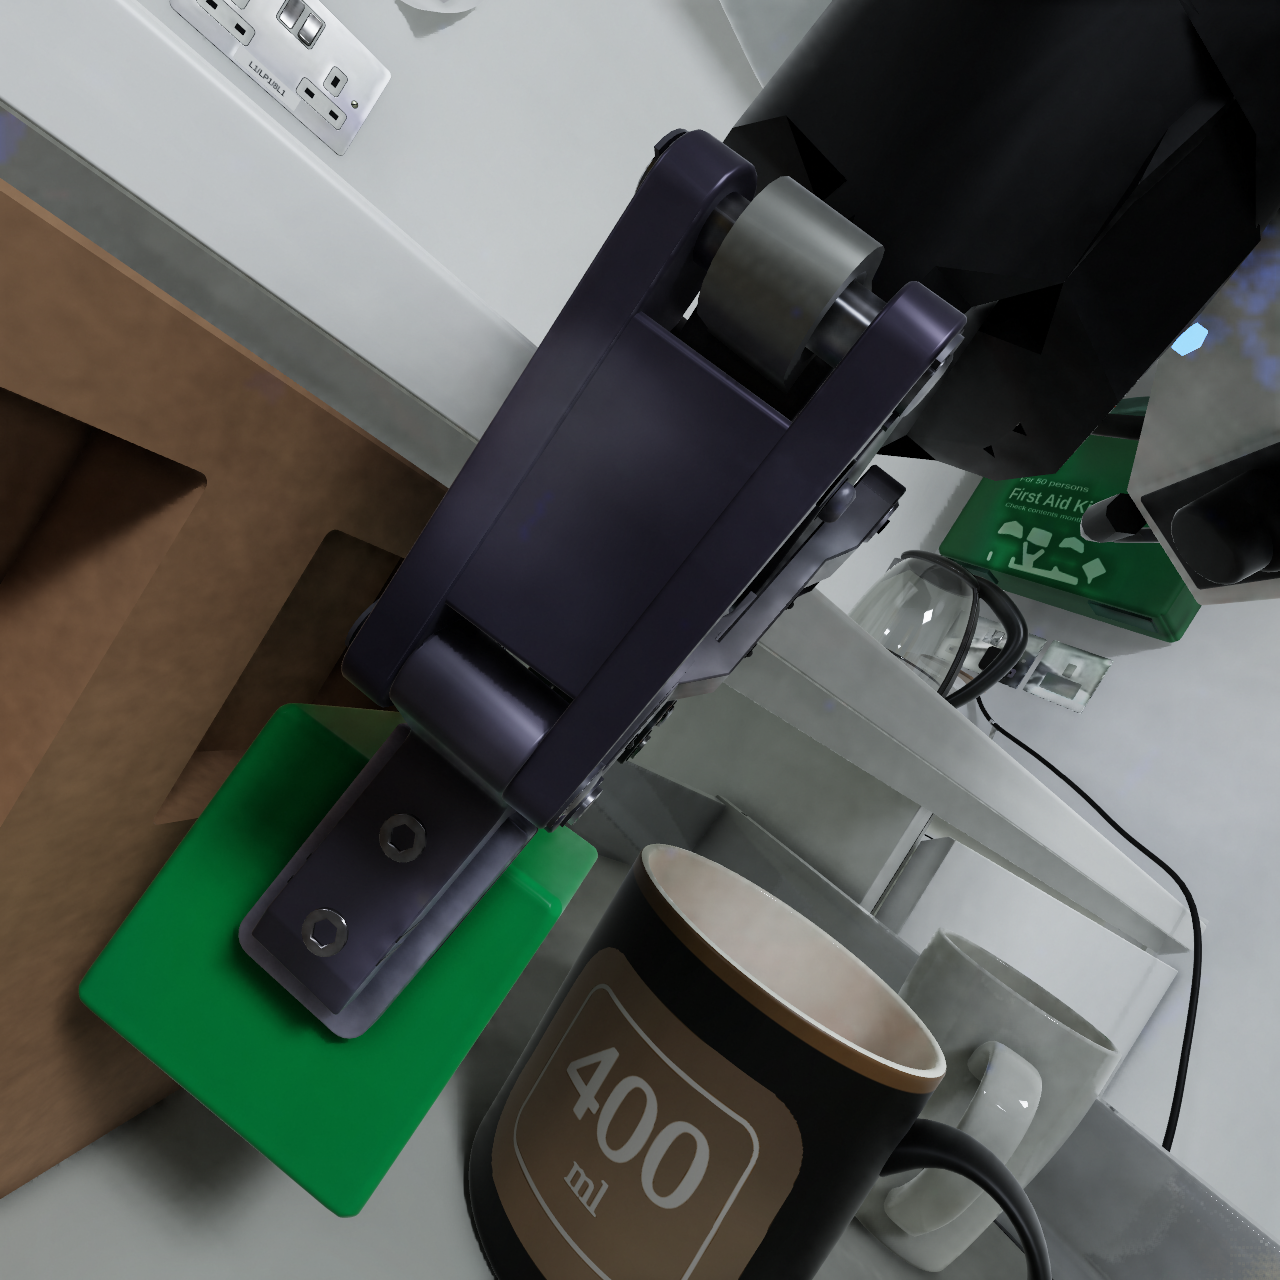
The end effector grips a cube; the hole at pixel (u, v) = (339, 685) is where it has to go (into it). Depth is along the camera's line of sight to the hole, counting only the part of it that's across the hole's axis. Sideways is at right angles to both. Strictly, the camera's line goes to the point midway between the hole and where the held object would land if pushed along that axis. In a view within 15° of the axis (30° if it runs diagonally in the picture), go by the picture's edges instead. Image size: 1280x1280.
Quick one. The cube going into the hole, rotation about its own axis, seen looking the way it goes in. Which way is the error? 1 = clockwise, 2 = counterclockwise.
1
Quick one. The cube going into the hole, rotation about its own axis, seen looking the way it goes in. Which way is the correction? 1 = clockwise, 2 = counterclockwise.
2
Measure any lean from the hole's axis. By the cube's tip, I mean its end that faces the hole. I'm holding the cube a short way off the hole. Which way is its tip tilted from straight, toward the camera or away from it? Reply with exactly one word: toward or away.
toward
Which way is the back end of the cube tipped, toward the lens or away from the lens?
Away from the lens
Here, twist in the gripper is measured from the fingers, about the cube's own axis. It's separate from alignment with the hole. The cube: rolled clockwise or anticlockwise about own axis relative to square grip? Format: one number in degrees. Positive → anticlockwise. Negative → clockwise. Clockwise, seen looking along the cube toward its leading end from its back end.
-7
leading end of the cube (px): (269, 823)
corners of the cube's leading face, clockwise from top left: (280, 697), (405, 708), (261, 912), (62, 997)
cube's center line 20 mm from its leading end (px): (359, 892)
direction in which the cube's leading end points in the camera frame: [-0.82, -0.56, 0.11]
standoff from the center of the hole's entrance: 4.2 mm
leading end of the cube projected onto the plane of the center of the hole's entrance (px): (251, 809)
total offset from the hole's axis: 25.8 mm
